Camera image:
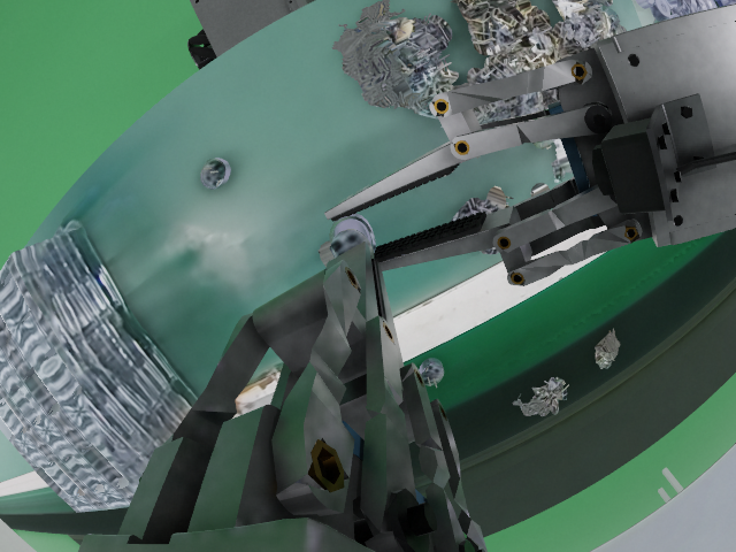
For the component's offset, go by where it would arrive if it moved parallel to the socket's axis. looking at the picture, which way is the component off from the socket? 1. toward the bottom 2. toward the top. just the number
1
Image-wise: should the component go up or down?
Up
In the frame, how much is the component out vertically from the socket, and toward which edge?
3.5 mm, toward the bottom edge
